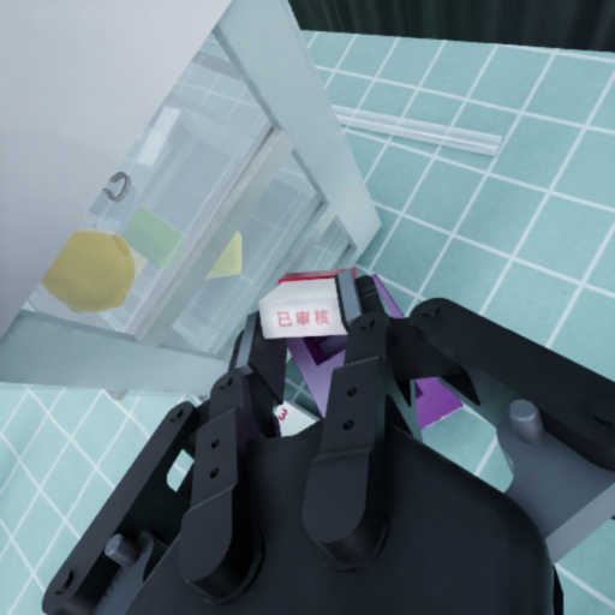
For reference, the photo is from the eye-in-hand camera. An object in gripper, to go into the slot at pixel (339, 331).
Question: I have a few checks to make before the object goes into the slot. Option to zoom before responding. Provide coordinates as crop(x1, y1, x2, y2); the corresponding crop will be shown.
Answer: crop(190, 100, 460, 370)
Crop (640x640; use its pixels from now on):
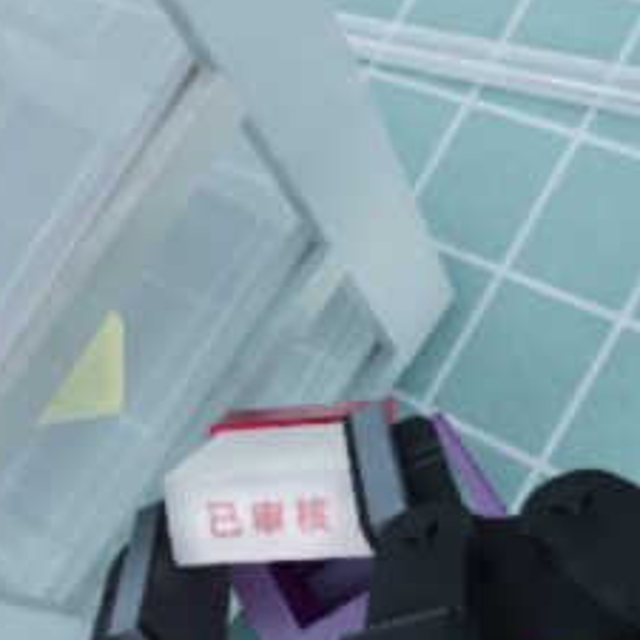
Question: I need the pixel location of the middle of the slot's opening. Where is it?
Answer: (354, 548)
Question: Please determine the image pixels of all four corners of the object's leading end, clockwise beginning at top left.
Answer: (228, 411), (395, 397), (400, 475), (237, 486)
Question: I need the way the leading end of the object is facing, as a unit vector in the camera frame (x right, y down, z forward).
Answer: [0.15, -0.23, 0.96]
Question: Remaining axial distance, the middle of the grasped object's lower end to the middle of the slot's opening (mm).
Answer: 8.4 mm
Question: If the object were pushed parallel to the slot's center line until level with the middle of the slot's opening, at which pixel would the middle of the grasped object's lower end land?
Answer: (325, 453)
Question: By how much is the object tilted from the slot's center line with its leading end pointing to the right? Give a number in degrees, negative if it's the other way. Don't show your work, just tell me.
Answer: -10
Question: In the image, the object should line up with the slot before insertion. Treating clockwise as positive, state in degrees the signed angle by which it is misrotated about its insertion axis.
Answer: +30°
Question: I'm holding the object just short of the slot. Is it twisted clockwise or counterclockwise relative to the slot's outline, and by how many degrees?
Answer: Clockwise, 30 degrees.
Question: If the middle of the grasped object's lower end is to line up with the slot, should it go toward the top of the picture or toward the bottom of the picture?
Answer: down
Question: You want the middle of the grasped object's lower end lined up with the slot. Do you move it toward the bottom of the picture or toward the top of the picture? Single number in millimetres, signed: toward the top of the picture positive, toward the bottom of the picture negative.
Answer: -22.9
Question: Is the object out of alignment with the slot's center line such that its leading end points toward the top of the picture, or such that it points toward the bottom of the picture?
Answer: up
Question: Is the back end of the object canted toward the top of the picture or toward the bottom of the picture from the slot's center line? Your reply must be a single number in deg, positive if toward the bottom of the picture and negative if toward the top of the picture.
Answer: +28
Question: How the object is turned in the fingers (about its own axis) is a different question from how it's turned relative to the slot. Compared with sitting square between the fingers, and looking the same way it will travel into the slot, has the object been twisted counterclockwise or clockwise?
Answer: clockwise
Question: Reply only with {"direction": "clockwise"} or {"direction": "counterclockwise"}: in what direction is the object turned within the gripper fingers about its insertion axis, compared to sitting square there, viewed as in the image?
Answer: {"direction": "clockwise"}
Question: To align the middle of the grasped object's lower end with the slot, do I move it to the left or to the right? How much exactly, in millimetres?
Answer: right, 6.5 mm
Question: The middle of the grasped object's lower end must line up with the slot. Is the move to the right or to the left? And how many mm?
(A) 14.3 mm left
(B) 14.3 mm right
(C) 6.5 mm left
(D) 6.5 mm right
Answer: D
